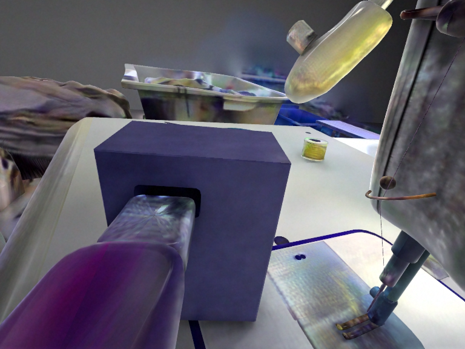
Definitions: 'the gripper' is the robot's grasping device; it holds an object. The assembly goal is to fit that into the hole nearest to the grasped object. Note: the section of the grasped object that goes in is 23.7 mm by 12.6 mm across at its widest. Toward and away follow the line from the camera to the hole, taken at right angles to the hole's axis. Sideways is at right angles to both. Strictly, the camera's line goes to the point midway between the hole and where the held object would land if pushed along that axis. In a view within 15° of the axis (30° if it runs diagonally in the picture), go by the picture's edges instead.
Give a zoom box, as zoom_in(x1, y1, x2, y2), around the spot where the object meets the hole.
zoom_in(70, 119, 300, 349)
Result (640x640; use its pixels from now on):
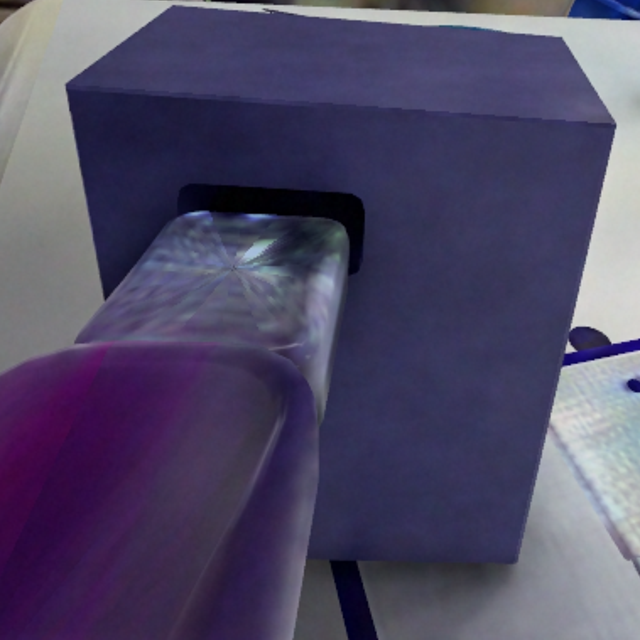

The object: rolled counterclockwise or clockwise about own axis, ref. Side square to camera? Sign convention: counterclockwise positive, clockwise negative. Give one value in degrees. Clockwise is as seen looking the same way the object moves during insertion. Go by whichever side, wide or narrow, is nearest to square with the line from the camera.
22

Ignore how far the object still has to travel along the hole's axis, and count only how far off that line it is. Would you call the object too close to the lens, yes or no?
No

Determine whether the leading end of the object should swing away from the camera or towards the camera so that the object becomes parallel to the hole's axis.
Towards

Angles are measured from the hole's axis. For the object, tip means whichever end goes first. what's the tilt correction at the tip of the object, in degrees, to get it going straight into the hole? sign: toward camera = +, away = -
+7°

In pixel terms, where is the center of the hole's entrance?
[272, 232]

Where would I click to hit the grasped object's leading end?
[265, 247]

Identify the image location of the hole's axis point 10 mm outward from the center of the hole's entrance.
[256, 276]

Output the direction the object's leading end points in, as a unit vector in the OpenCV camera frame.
[-0.05, -0.33, 0.94]

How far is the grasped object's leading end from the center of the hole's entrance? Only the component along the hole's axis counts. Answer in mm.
1.5 mm

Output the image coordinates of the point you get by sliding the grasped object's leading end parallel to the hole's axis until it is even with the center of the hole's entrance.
[267, 241]
